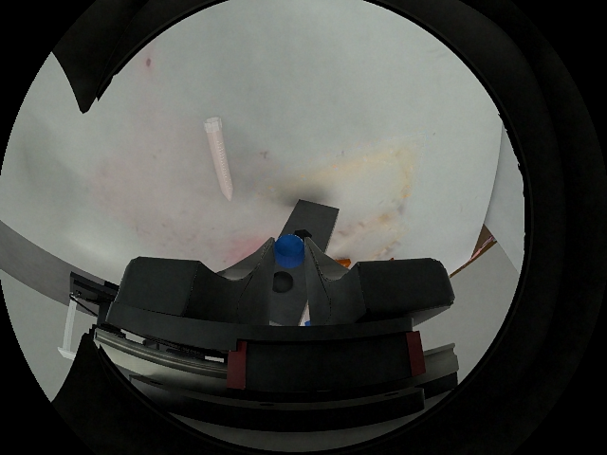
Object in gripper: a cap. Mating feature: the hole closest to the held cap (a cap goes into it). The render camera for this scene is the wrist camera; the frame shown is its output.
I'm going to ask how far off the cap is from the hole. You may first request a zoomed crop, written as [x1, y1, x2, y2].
[230, 210, 330, 310]
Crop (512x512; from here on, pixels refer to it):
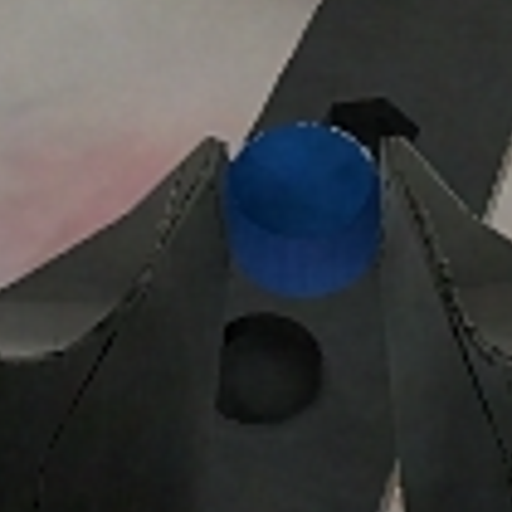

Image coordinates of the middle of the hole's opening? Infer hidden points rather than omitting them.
(261, 368)

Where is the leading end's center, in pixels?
(305, 231)

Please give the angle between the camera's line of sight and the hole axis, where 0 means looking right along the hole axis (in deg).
27

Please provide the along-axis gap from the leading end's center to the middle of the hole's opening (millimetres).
56.3

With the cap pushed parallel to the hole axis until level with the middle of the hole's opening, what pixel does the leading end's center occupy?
(320, 398)

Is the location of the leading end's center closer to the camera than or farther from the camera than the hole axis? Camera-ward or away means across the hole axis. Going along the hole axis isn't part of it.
closer

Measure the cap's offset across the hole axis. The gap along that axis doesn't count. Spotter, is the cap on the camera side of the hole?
Yes

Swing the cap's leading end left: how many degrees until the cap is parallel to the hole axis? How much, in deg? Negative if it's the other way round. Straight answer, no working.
0
